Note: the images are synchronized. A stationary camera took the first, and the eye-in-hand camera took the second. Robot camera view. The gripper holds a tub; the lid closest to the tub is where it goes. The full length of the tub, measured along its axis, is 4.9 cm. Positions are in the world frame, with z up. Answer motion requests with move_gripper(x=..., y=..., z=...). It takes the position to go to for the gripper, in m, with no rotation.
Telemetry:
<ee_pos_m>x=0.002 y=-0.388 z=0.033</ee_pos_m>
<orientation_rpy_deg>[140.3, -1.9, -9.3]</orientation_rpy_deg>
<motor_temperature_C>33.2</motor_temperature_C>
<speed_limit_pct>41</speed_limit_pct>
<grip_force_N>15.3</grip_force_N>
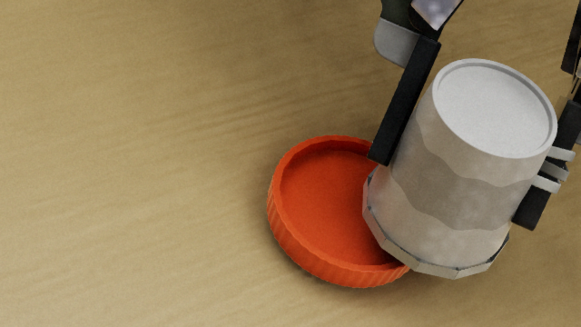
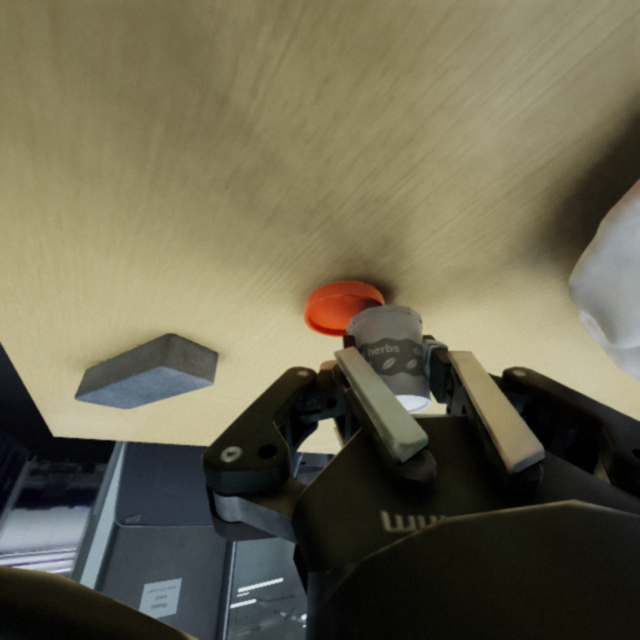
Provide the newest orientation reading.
[140.3, -1.9, -9.3]
